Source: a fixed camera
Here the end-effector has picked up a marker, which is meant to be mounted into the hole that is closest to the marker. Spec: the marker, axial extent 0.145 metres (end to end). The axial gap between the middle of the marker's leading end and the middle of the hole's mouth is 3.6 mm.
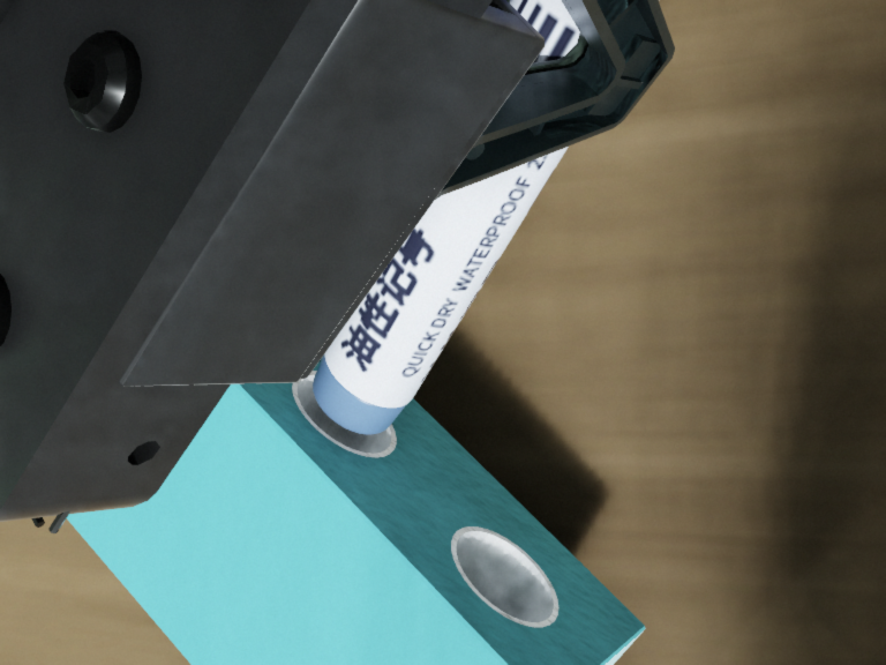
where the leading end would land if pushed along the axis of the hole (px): x=341, y=418
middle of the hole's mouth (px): x=344, y=413

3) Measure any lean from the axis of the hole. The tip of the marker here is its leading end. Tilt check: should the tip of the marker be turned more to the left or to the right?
left

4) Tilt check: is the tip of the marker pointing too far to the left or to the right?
right
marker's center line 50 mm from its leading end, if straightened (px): x=510, y=163
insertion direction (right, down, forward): [-0.51, 0.75, 0.43]
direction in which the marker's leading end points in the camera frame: [-0.42, 0.71, 0.56]

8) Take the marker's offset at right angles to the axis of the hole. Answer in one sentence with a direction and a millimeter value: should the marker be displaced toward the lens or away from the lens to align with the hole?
It should be displaced 2.1 mm away from the lens.

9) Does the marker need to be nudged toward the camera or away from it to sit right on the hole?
Away from it
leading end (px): x=351, y=402

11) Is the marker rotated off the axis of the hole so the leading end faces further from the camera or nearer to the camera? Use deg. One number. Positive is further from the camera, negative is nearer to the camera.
9

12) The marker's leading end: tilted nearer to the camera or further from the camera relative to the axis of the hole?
further
